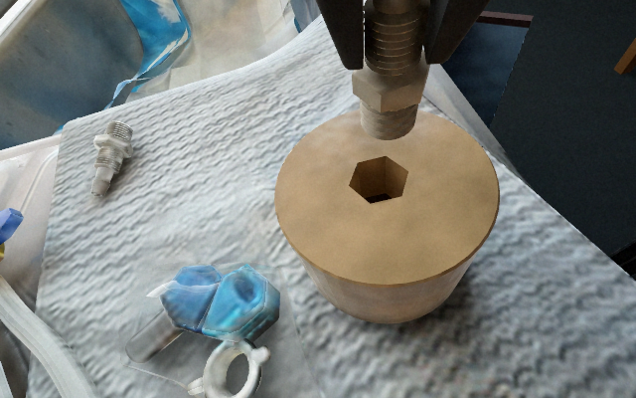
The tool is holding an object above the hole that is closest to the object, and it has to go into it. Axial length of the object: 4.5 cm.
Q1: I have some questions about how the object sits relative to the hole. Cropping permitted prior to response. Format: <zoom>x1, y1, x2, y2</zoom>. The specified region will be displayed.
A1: <zoom>240, 0, 580, 340</zoom>
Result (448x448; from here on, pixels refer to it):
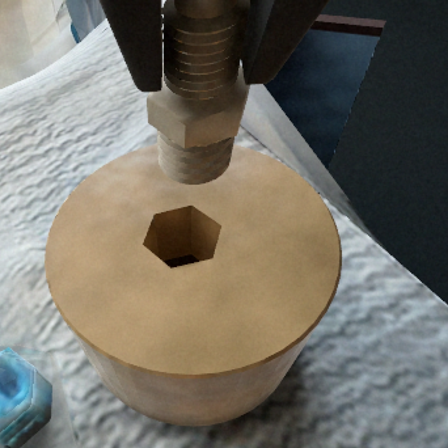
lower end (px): [193, 158]
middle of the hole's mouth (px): [181, 235]
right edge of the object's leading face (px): [230, 157]
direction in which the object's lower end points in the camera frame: [0.15, 0.45, 0.88]
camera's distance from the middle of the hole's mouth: 8.8 cm
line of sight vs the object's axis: 41°
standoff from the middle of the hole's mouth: 16.9 mm
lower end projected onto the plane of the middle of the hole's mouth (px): [192, 215]
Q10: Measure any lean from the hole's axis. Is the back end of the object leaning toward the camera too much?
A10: Yes
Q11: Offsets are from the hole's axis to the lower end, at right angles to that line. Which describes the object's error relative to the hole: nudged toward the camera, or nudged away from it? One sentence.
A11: It's nudged away from the camera.
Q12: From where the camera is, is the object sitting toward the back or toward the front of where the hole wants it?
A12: back
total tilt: 7°
